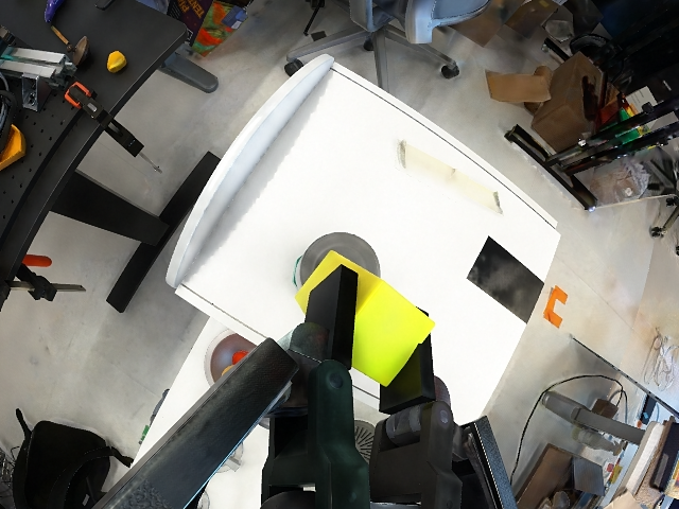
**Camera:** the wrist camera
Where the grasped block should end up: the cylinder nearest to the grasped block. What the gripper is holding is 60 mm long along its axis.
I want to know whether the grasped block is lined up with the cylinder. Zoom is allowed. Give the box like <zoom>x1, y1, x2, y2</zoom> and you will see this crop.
<zoom>200, 190, 430, 420</zoom>
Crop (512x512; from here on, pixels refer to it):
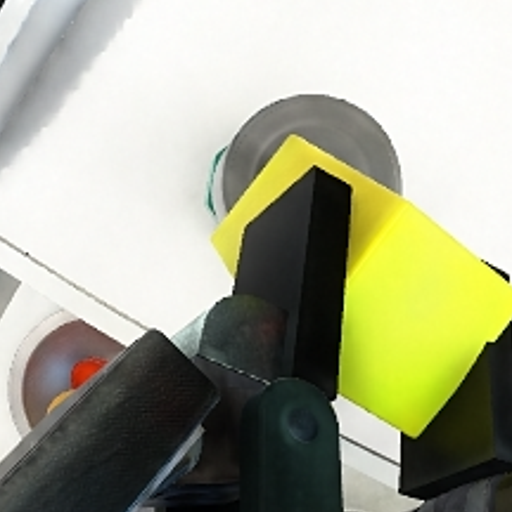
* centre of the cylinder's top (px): [311, 187]
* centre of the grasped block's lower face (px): [298, 222]
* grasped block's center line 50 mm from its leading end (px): [387, 305]
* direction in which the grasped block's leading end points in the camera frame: [-0.30, -0.18, 0.94]
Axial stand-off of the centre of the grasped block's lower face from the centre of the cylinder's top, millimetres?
Can't tell exactly when looking along the axis: about 3 to 22 mm. A look from the side would settle it.
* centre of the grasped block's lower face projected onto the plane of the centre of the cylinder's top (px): [293, 222]
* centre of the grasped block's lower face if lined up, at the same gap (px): [317, 186]
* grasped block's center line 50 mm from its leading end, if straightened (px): [346, 228]
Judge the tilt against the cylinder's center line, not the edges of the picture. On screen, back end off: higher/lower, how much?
Lower, 15°
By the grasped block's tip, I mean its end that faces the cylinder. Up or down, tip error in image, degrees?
Up 15°
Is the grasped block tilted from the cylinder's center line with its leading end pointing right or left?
left
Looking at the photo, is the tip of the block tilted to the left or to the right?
To the left.
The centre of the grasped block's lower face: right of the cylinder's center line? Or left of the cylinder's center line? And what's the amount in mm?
left, 4.2 mm
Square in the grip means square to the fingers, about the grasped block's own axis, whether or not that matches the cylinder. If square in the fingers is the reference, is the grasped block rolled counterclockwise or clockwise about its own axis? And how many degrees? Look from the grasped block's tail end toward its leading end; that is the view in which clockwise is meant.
clockwise, 9°
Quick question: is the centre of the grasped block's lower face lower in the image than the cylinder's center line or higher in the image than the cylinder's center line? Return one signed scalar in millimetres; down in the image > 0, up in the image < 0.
8.1
